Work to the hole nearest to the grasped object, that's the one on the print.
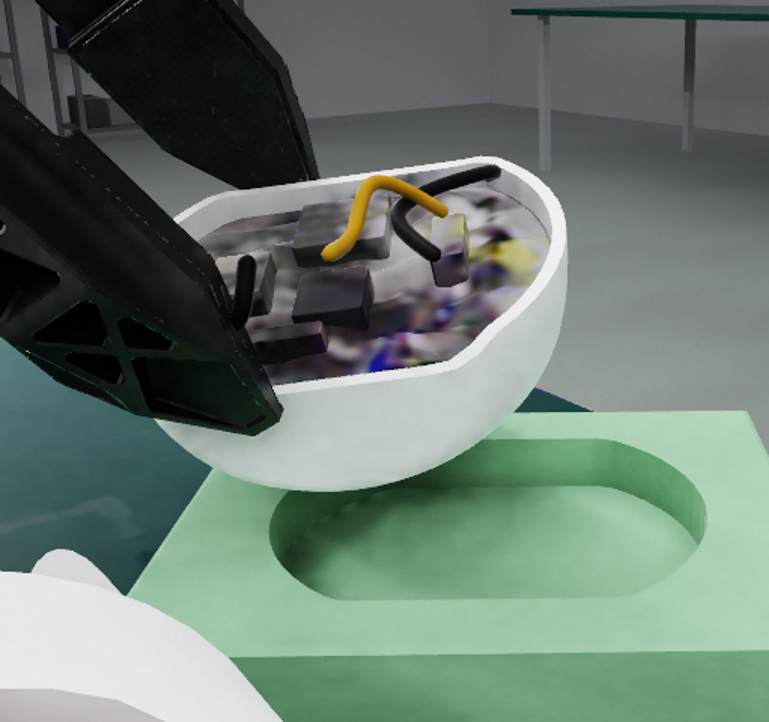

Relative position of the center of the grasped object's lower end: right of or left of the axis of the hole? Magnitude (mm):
left, 21 mm

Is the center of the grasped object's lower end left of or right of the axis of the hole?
left

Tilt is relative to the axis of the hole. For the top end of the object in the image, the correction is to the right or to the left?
right

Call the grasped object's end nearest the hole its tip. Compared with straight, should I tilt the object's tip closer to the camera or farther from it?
Closer to the camera.

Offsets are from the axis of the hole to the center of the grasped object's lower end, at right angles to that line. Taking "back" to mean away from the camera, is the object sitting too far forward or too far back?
too far back

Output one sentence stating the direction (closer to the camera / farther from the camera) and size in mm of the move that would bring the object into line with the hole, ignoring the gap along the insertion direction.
Move it 13 mm closer to the camera.
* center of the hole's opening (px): (490, 507)
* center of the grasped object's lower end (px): (372, 382)
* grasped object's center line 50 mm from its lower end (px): (303, 147)
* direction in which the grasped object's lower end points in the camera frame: [0.13, 0.78, 0.61]
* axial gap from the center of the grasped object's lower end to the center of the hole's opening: 21 mm
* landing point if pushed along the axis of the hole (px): (378, 484)
